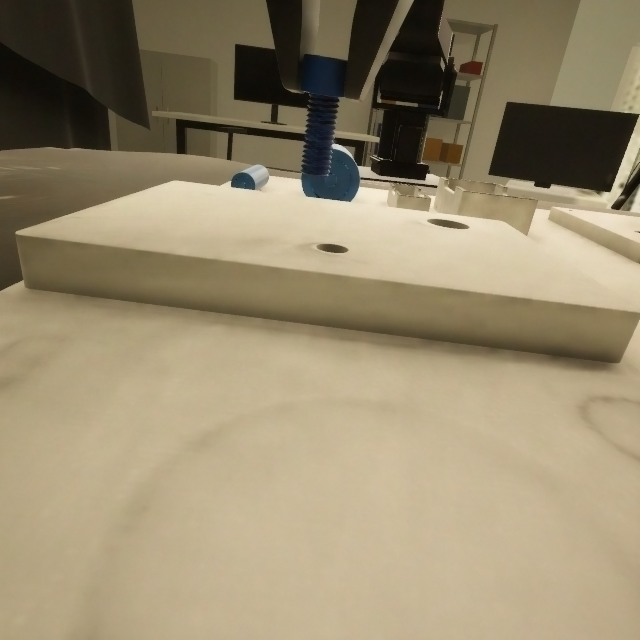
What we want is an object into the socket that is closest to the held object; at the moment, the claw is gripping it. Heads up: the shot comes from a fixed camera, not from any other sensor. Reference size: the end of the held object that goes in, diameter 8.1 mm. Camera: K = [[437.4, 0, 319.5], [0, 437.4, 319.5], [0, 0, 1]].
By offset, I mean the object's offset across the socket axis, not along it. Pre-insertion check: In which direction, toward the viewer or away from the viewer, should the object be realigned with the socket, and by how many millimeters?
Toward the viewer, 8.1 mm

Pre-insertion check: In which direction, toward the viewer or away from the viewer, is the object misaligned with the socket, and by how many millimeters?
Away from the viewer, 8.1 mm

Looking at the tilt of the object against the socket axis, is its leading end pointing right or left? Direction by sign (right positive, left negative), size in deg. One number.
-1

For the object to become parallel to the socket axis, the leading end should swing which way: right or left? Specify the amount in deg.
1° right

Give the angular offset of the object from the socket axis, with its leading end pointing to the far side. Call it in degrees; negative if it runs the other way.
7

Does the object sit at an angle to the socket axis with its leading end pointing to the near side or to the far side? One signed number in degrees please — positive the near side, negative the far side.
-7

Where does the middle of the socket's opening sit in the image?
(332, 247)

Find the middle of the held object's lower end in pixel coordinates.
(314, 173)

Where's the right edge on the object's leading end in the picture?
(329, 175)

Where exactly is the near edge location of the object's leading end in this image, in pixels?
(314, 177)

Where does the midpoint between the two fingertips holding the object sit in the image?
(328, 97)

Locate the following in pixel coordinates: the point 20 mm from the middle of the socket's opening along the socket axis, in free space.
(341, 173)

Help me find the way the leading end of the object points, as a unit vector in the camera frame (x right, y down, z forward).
[-0.13, 0.84, 0.52]

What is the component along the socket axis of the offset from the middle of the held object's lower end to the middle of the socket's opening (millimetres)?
18.3

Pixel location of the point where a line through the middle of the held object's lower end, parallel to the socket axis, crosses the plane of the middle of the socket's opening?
(308, 237)
